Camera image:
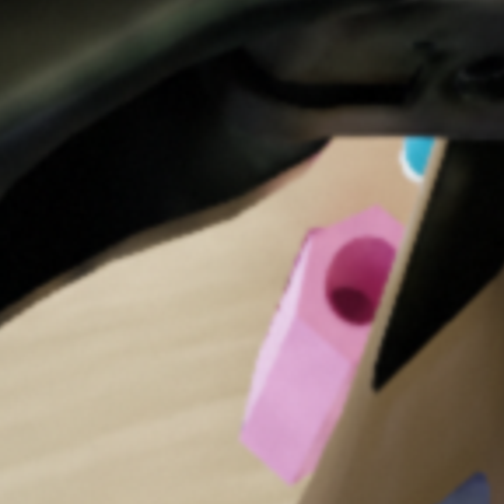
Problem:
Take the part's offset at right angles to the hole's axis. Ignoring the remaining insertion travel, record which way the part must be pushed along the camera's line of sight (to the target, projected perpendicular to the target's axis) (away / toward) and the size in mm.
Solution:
Away, 1.6 mm
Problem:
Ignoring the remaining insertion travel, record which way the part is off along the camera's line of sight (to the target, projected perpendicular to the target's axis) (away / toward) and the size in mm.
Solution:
Toward, 1.6 mm
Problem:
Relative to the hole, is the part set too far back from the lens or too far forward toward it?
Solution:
Too far forward toward the lens, 1.6 mm.
